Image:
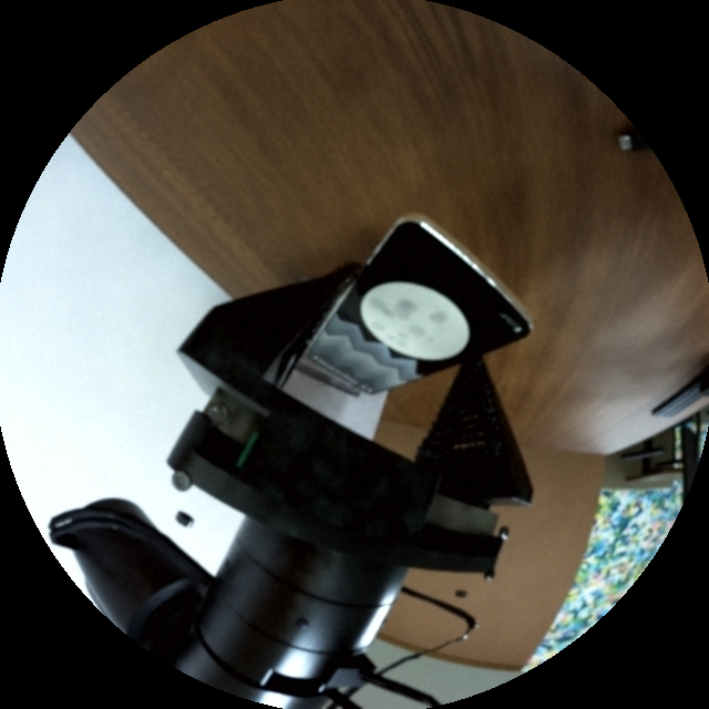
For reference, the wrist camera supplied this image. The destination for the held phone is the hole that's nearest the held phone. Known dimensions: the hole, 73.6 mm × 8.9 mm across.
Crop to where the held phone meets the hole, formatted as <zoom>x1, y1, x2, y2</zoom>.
<zoom>210, 150, 500, 440</zoom>
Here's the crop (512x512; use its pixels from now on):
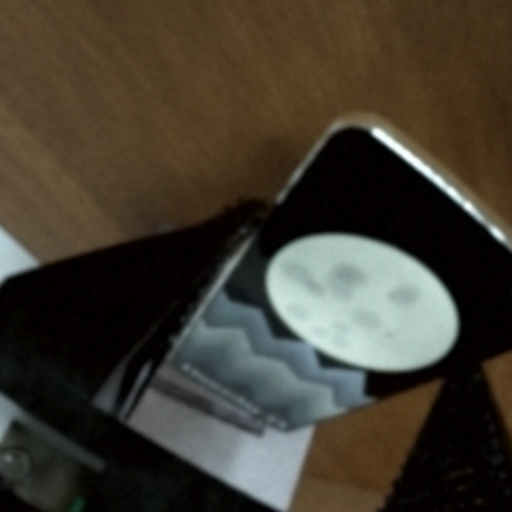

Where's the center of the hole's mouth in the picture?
[208, 407]

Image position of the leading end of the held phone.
[228, 395]

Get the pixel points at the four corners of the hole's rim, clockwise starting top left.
[153, 373], [267, 425], [262, 438], [147, 387]

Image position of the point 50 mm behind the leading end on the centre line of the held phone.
[267, 368]

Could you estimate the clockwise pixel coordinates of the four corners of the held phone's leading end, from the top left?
[177, 356], [283, 420], [278, 432], [170, 368]

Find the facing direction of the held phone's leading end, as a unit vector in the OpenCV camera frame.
[-0.37, 0.29, 0.88]

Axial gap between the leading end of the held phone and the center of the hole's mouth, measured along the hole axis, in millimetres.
Hard to tell from this far: about 17 to 44 mm. A closer look would help.

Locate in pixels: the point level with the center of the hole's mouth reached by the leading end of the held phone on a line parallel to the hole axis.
[212, 405]

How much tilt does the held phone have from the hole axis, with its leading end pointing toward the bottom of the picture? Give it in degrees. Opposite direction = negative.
2

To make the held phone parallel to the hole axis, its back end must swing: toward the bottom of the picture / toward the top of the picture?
Down

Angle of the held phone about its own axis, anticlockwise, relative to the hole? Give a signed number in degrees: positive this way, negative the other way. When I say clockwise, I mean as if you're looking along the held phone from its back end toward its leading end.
-6
